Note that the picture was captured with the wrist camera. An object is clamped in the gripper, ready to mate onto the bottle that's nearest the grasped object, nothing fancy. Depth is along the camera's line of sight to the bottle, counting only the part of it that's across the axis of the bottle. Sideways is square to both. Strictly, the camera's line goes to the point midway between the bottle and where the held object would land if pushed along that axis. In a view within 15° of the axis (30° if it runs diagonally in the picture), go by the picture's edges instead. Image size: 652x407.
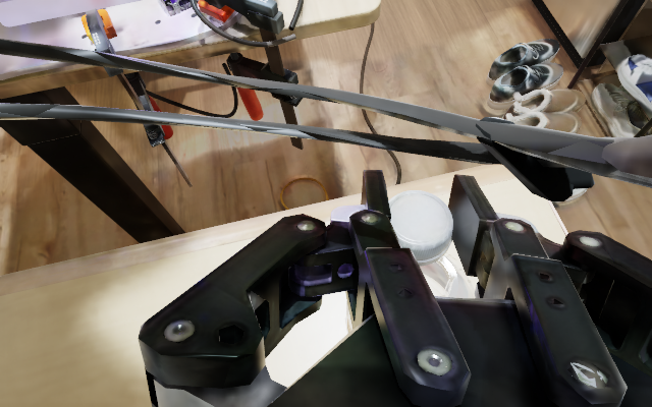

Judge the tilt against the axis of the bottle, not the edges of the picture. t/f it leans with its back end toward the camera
false

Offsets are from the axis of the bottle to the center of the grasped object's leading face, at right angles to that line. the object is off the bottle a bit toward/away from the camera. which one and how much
away, 9.9 mm

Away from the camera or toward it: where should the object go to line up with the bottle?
Toward it

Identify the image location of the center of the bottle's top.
[423, 274]

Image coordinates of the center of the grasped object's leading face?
[412, 232]

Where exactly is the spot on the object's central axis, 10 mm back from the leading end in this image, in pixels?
[417, 219]

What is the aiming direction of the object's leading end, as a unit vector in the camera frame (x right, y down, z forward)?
[-0.01, 0.56, 0.83]

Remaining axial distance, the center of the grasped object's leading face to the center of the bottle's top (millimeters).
13.4 mm

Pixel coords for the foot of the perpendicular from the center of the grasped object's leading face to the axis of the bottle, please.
[428, 263]

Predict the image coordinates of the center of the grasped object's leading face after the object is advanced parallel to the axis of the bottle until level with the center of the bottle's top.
[408, 245]

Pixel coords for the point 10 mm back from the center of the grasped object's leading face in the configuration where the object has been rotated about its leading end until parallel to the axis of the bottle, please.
[415, 221]
